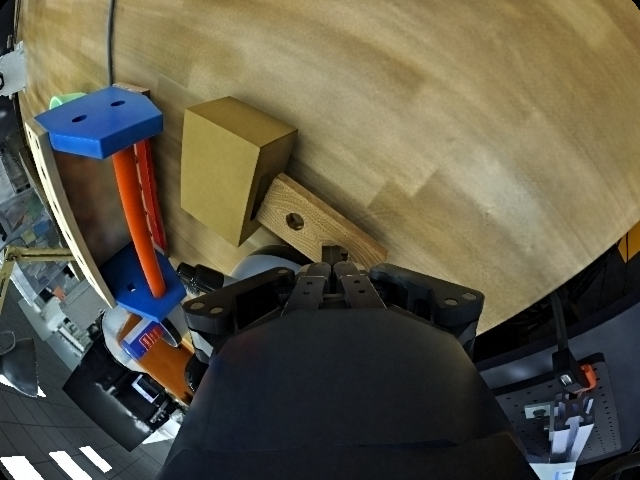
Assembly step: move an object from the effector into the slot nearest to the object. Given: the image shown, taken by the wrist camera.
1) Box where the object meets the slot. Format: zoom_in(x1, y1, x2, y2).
zoom_in(200, 130, 380, 310)
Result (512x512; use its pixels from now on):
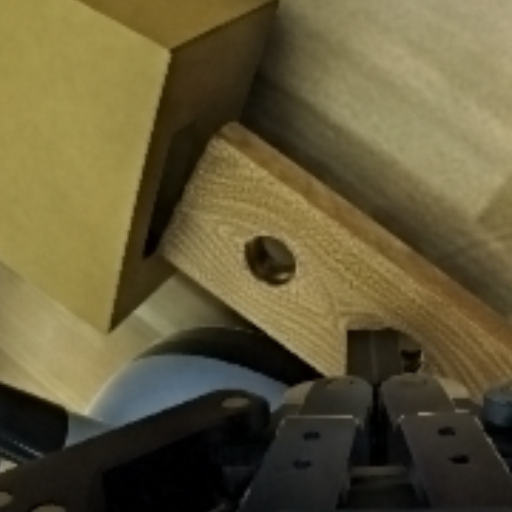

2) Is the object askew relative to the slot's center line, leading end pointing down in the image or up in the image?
up

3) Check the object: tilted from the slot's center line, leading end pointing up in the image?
yes
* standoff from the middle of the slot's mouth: 2.8 mm
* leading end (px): [190, 186]
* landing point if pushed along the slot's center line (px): [181, 181]
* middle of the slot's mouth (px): [168, 192]
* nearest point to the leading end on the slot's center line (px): [177, 198]
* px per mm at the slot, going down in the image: 4.2
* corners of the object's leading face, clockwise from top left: [211, 133], [233, 117], [173, 232], [153, 251]
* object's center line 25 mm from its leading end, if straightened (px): [275, 240]
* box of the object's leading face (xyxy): [153, 117, 233, 251]
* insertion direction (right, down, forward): [-0.84, -0.53, 0.08]
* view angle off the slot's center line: 70°

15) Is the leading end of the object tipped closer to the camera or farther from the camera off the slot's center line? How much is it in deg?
7° closer

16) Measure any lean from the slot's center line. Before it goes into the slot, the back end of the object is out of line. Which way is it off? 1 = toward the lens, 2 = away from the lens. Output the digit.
2
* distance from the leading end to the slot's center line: 5.2 mm
